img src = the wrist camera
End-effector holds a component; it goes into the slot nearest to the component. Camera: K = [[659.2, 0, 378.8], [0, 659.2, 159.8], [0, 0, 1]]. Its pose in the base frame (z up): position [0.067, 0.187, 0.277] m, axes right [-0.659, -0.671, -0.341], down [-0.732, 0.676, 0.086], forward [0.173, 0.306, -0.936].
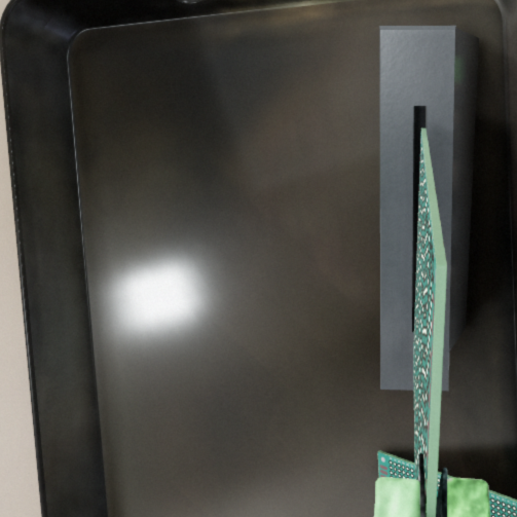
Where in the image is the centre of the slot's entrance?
[419, 223]

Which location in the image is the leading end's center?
[419, 245]

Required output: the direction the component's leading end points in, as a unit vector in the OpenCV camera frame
[0.04, -0.22, 0.98]

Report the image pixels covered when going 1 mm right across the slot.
2.8

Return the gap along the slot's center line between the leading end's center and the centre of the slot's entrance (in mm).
11.7 mm

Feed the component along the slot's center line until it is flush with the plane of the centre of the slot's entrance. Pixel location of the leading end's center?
[419, 234]

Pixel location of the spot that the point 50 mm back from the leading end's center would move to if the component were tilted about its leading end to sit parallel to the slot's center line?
[421, 306]

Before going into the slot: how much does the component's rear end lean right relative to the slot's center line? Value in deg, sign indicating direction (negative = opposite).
0

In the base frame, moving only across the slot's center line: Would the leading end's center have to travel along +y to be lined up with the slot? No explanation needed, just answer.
no

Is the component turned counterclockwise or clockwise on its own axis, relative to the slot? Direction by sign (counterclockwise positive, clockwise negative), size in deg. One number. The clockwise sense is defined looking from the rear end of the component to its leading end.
-1

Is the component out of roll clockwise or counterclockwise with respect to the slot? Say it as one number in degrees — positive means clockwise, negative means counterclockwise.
+1

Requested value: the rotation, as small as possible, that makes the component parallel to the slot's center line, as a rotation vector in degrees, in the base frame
[1, 1, 0]

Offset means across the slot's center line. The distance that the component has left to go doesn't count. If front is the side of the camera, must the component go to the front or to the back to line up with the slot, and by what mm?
To the front, 4.3 mm.

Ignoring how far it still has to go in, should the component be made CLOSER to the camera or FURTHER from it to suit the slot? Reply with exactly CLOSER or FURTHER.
CLOSER

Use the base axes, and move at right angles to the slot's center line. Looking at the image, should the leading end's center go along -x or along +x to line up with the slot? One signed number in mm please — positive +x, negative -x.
+2.9

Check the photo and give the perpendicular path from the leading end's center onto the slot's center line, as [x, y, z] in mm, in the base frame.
[2.9, -3.1, 0.4]

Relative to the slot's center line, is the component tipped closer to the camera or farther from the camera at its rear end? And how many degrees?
farther, 1°

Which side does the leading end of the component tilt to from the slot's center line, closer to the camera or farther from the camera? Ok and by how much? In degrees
closer, 1°

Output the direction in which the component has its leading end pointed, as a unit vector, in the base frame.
[0.30, 0.12, -0.95]
